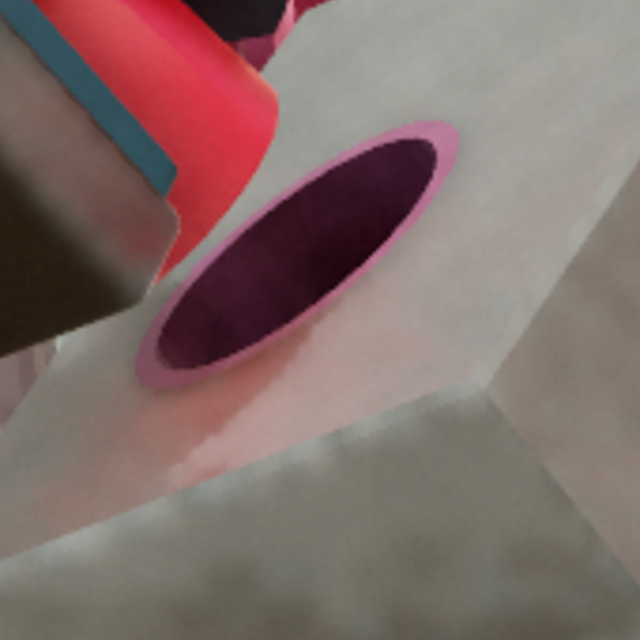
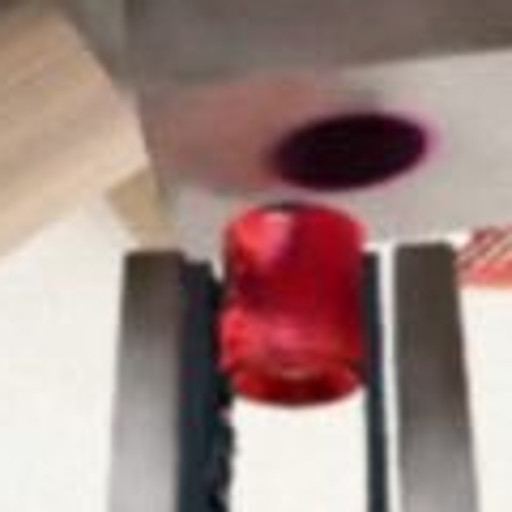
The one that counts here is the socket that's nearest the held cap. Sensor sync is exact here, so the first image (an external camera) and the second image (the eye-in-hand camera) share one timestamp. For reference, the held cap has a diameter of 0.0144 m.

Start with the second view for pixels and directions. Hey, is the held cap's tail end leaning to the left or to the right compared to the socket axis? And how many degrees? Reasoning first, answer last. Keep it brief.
Leading end at [293, 236]
10 mm back along its center line: [294, 325]
If it were straight, that would be at [305, 328]
The difference has a component of 11.1 px to the left
At about 10.24 px/mm, that's 11.1 / 10.24 = 1.1 mm
Its tail end leans asin(1.1 / 10) = 6° that way, so its leading end points to the right
Answer: left, 6 degrees
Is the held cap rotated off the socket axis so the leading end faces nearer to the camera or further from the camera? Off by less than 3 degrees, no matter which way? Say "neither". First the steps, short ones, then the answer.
Leading end at [293, 236]
10 mm back along its center line: [294, 325]
If it were straight, that would be at [305, 328]
The difference has a component of 3.0 px nearer to the camera
At about 3.49 px/mm, that's 3.0 / 3.49 = 0.9 mm
Its tail end leans asin(0.9 / 10) = 5° that way, so its leading end points further from the camera
Answer: further
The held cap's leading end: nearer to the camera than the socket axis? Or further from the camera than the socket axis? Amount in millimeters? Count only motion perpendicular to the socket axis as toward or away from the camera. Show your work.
The second view: leading end at [293, 236], socket at [349, 154]
The first view: leading end at [170, 207], socket at [295, 253]
Let g be the gap along the axis, d the offset away from the second view's camera, and s the offset to the right in the second view
s ≈ -6.8 mm
In the second view it looks 7.3 mm out along the axis: 0.89 g + 0.46 d + 0.01 s = 7.3
In the first view it looks -3.2 mm across the axis (right is positive): 0.74 d + 0.67 s = -3.2
Solving: g = 7.3 mm, d = 1.8 mm
Answer: further, 1.8 mm
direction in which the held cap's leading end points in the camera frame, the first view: [0.70, 0.67, 0.25]
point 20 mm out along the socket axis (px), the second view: [378, 336]
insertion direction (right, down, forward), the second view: [-0.12, -0.82, 0.56]
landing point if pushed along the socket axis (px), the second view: [285, 172]
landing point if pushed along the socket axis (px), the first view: [266, 327]
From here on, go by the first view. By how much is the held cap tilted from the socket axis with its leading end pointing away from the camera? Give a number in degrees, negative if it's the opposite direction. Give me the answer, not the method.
1
